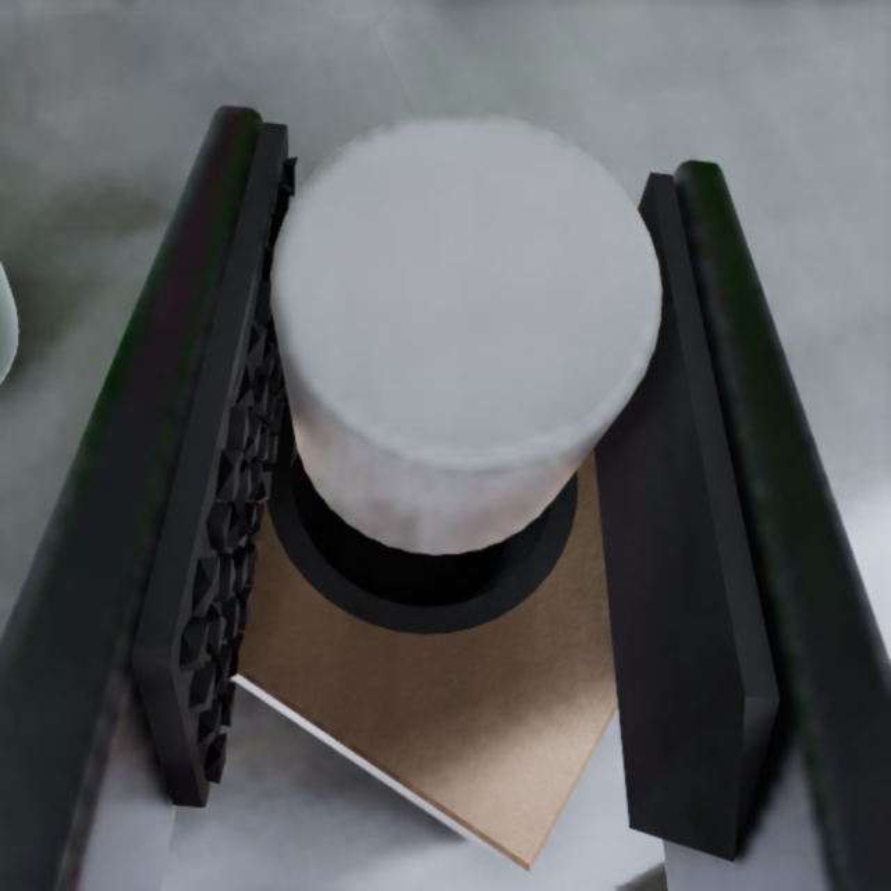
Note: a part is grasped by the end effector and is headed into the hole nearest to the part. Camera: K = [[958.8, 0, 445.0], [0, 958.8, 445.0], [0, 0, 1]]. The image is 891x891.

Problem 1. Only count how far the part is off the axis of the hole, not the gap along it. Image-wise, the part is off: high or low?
High
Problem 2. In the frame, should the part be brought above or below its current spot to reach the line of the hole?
Below
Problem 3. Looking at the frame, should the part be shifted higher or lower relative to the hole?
Lower
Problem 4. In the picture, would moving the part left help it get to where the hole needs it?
No
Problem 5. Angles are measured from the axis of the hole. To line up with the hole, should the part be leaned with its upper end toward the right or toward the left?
Its upper end should be leaned toward the right.
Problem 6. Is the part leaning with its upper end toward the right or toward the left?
Its upper end is leaning toward the left.
